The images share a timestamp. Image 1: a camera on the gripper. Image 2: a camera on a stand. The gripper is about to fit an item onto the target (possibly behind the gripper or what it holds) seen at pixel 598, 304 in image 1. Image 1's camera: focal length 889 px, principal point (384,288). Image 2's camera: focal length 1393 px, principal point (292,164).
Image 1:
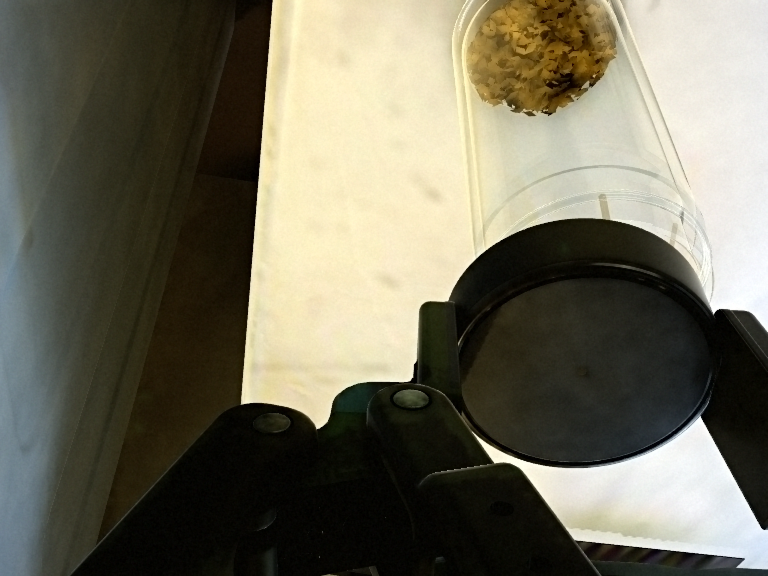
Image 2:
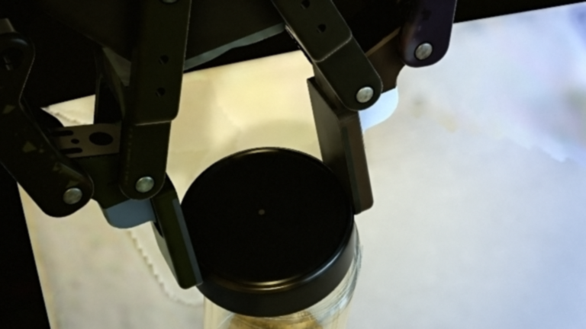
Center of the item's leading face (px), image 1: (572,327)
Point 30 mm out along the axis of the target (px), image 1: (624,430)
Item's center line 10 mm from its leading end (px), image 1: (579,360)
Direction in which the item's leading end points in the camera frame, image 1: [0.05, -0.59, 0.81]
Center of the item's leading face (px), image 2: (269,243)
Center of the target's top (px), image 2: (283,239)
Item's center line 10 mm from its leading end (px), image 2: (266,224)
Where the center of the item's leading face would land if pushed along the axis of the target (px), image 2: (268,250)
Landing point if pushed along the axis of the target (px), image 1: (569,309)

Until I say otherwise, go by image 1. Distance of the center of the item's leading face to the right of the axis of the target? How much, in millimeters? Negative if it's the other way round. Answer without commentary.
-5.6

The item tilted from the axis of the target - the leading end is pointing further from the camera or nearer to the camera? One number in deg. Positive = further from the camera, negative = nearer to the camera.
9.3

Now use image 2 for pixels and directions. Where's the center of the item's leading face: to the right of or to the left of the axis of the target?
Left

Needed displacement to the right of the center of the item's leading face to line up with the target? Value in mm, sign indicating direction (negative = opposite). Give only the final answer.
4.1

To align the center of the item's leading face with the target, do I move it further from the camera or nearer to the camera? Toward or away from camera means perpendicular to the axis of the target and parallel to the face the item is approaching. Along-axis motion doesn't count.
Further

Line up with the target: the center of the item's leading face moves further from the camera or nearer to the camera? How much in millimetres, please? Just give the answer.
3.8 mm further
